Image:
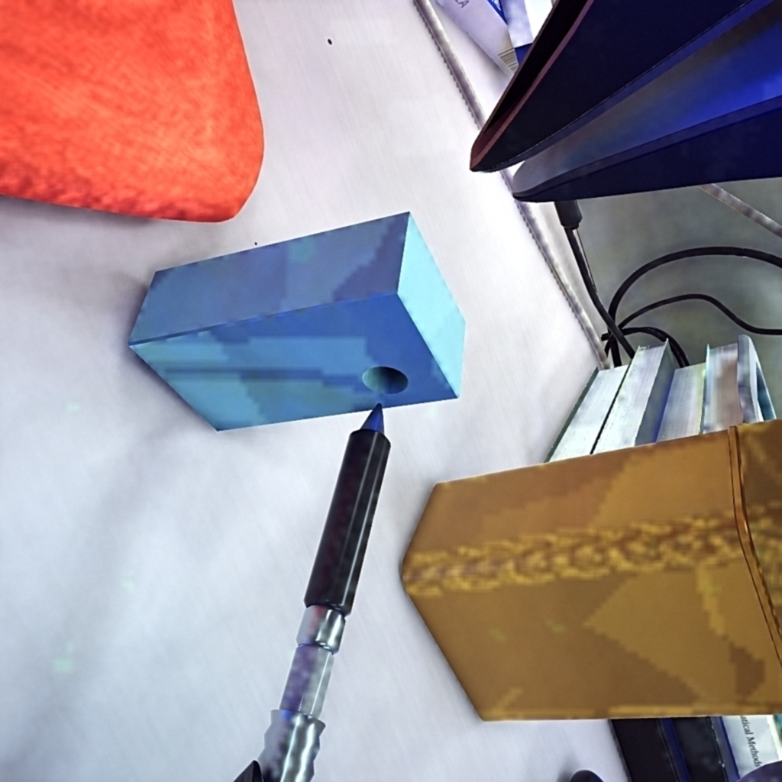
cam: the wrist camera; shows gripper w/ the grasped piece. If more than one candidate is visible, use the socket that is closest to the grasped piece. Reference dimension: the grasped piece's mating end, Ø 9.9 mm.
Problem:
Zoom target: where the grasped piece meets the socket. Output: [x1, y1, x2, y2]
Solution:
[300, 360, 490, 550]
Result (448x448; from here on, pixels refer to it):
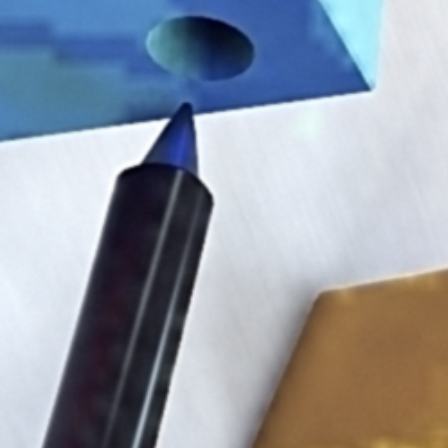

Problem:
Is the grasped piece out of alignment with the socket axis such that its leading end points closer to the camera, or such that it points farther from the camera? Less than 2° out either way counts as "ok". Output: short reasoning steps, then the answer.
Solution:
If it were straight, the grasped piece would be seen about 56° from end-on
It's seen about 56° from end-on
Its tail end leans 56 - 56 = 0°
=> ok

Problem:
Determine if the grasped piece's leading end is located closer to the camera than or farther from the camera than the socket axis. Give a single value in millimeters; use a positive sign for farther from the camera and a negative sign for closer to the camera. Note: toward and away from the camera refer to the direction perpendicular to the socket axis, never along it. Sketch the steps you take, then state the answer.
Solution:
Leading end at (187, 105), socket at (200, 49)
Gap along the axis ≈ 0.8 mm
Pushed straight in, it lands at (188, 98)
Its miss has a component of 50.9 px farther from the camera
Scale that way ≈ 5.69 px/mm
Offset = 50.9 / 5.69 = 8.9 mm
=> 8.9

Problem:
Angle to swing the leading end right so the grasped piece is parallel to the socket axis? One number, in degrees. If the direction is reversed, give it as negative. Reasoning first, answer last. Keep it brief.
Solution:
Leading end at (187, 105)
30 mm back along its center line: (119, 367)
If it were straight, that would be at (146, 373)
The difference has a component of 28.0 px left
At about 10.86 px/mm, that's 28.0 / 10.86 = 2.6 mm
Its tail end leans asin(2.6 / 30) = 5° that way, so its leading end points right
=> -5

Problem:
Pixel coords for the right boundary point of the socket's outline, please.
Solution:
(254, 57)

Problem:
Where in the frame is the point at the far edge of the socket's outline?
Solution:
(195, 80)

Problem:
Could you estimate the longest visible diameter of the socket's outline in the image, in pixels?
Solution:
108 px

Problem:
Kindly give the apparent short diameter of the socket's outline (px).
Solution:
62 px

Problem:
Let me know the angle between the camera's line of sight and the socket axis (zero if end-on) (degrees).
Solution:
55°

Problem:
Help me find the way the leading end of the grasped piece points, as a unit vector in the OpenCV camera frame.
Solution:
[0.20, -0.80, 0.57]

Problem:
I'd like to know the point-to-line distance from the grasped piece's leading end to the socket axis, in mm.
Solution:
9.0 mm
